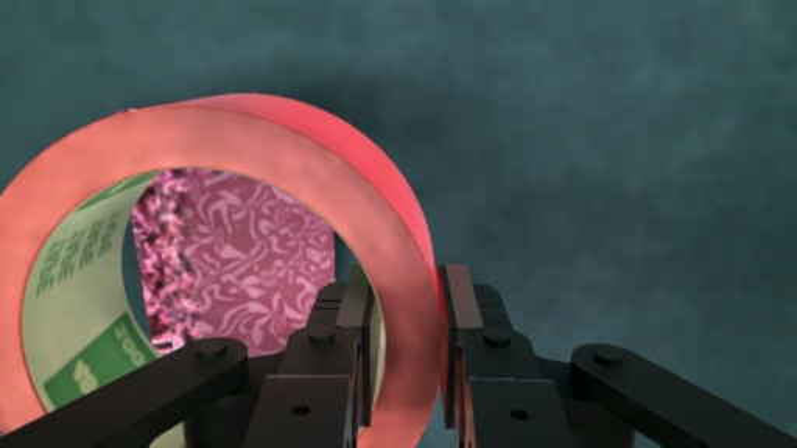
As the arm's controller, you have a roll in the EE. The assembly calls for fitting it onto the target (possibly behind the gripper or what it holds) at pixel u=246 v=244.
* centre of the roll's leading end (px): (256, 274)
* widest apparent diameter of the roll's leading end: 360 px
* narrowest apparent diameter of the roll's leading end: 334 px
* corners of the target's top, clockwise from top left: (143, 110), (331, 111), (338, 363), (173, 360)
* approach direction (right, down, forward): [0.03, -0.31, 0.95]
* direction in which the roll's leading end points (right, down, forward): [0.02, -0.24, 0.97]
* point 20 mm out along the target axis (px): (230, 267)
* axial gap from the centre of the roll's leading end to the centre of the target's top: 30.3 mm
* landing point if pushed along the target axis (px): (278, 238)
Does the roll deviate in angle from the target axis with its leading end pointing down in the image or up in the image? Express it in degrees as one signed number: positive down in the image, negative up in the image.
4
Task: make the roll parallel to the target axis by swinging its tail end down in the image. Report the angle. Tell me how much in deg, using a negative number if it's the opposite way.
4
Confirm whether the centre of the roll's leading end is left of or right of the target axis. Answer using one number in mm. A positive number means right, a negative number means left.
10.3
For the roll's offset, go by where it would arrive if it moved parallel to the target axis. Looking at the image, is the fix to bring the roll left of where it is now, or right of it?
The fix is to bring it left.
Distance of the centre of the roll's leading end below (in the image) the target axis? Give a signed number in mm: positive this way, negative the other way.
-2.0
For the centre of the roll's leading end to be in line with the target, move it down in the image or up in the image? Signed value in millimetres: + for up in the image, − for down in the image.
-2.0
